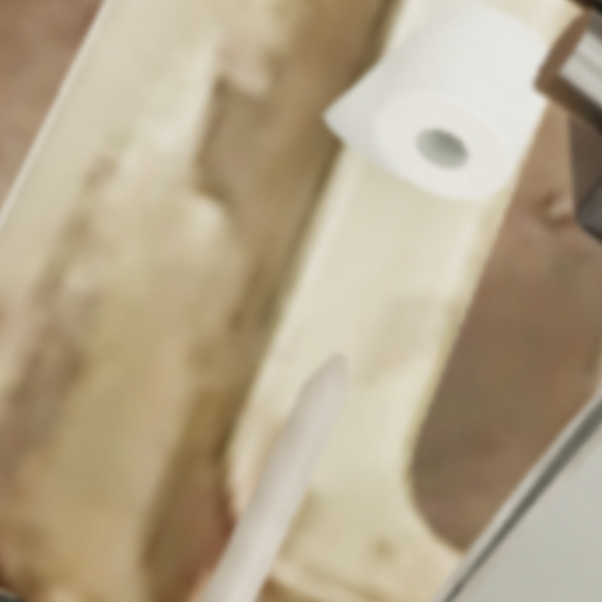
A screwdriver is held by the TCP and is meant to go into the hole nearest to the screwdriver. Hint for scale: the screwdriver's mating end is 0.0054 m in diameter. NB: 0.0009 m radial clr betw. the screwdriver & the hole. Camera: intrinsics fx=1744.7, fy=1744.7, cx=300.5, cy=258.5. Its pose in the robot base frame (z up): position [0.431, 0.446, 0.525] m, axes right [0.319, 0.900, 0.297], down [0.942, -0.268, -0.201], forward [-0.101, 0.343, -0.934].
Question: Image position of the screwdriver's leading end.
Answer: (342, 354)
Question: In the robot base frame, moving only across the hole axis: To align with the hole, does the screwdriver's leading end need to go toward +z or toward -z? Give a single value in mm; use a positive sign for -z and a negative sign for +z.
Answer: -3.3
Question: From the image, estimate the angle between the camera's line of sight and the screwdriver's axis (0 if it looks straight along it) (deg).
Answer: 61°
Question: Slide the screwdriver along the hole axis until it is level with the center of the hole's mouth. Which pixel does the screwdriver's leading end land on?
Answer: (435, 165)
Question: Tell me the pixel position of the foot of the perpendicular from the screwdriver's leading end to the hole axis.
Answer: (348, 340)
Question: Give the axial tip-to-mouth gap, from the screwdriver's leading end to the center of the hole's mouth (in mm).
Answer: 31.4 mm
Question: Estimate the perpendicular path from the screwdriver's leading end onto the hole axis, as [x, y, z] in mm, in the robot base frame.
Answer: [-1.2, 0.0, 3.3]
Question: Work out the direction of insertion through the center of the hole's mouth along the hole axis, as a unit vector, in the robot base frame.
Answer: [-0.63, 0.74, -0.24]
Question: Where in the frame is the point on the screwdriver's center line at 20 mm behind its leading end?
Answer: (276, 495)
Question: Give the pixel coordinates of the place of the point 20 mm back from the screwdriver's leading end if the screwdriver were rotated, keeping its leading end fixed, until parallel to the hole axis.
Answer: (274, 492)
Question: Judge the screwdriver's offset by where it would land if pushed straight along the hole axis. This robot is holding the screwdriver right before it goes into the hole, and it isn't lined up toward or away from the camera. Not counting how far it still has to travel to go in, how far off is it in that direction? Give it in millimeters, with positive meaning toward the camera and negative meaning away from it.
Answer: -3.5 mm
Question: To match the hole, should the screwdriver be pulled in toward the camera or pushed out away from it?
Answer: Pulled in
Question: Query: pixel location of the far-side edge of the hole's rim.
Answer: (434, 165)
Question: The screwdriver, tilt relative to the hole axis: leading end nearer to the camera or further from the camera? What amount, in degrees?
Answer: nearer, 1°
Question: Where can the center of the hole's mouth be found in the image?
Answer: (442, 149)
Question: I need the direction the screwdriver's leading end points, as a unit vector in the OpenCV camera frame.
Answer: [0.38, -0.76, 0.53]
